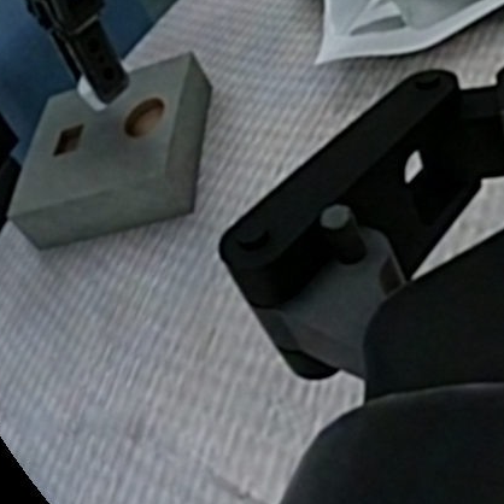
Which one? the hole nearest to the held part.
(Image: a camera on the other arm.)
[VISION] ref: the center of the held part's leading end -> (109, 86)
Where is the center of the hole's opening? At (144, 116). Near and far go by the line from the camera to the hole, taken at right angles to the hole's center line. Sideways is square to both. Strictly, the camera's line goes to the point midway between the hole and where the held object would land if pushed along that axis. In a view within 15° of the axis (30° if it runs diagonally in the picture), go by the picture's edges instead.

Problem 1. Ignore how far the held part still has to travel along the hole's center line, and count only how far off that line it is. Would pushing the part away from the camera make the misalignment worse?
No
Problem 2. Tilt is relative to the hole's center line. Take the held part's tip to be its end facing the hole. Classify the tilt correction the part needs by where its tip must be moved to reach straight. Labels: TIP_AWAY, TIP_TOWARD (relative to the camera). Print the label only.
TIP_AWAY
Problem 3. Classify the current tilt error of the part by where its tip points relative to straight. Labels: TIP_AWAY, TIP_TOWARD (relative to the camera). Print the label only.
TIP_TOWARD
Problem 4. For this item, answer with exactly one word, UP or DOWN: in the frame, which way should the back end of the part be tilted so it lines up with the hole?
UP
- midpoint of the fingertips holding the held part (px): (99, 77)
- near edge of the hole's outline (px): (152, 128)
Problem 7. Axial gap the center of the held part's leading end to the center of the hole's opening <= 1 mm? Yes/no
no
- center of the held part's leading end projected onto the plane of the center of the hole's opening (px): (138, 130)
